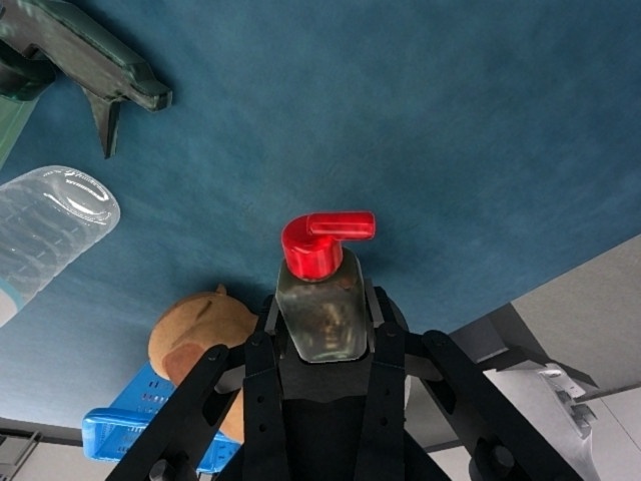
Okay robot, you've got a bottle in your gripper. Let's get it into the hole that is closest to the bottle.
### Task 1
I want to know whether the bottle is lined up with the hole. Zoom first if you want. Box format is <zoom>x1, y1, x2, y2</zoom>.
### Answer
<zoom>230, 170, 490, 430</zoom>
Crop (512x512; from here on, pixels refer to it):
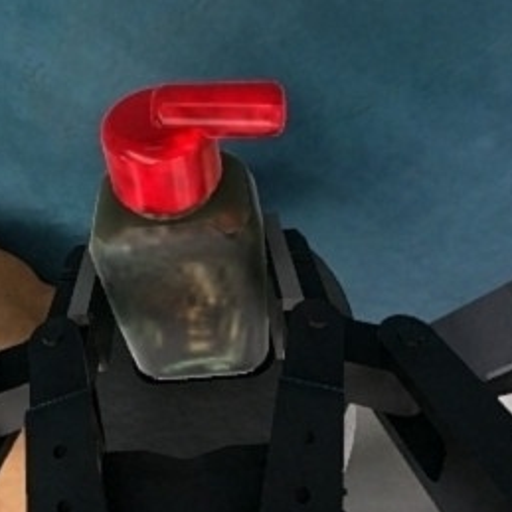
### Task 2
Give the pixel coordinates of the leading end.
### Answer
(201, 332)
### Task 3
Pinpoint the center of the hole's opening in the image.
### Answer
(201, 327)
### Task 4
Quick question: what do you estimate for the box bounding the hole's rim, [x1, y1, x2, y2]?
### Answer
[129, 274, 280, 386]
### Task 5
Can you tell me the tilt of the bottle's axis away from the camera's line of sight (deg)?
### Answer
29
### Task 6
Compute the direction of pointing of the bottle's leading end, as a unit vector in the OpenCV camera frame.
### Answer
[0.14, 0.77, 0.63]
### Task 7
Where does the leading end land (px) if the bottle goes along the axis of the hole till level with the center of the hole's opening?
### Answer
(202, 337)
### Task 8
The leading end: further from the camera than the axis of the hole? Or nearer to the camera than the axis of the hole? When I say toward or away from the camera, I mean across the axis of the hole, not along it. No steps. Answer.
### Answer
nearer
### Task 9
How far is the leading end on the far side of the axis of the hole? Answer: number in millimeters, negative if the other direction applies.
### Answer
-4
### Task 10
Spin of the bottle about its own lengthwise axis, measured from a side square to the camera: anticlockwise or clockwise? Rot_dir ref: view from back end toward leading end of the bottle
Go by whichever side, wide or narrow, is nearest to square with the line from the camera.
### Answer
clockwise
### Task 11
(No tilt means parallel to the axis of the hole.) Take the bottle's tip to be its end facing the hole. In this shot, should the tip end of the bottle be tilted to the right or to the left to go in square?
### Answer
It should be tilted to the right.
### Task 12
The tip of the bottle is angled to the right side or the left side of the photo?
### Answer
It is angled to the left side.
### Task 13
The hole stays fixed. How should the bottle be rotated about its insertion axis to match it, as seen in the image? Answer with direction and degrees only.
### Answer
clockwise 2 degrees
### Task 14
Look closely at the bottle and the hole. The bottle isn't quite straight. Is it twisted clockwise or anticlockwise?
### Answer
anticlockwise
